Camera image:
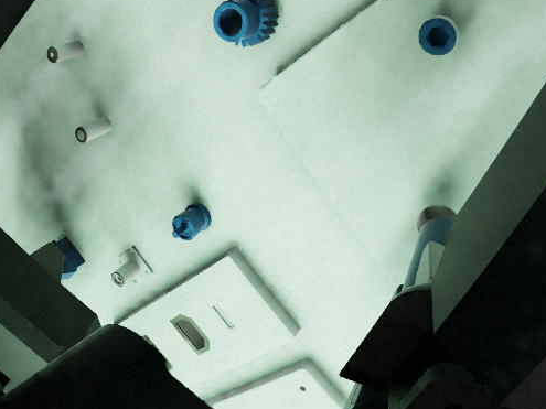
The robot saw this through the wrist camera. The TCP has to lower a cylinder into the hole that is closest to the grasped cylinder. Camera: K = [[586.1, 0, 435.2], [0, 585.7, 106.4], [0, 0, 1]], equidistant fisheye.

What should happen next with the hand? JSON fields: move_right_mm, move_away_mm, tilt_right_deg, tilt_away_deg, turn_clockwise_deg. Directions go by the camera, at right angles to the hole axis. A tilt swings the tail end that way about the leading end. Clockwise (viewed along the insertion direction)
{"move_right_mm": -2.3, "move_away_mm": 2.8, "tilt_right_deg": -4, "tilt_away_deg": -2, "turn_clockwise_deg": 0}

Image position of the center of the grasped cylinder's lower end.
(441, 236)

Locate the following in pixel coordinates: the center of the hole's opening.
(438, 225)

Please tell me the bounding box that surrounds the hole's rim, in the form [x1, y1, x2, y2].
[417, 205, 460, 245]

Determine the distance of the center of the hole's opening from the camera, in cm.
22.3 cm

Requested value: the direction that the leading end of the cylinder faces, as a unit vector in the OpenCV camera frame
[0.12, -0.29, 0.95]

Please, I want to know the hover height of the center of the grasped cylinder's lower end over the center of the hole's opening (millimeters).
13.0 mm

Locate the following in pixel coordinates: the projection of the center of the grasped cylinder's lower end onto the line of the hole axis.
(432, 240)

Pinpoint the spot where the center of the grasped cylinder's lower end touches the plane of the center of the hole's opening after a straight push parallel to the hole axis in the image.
(446, 221)
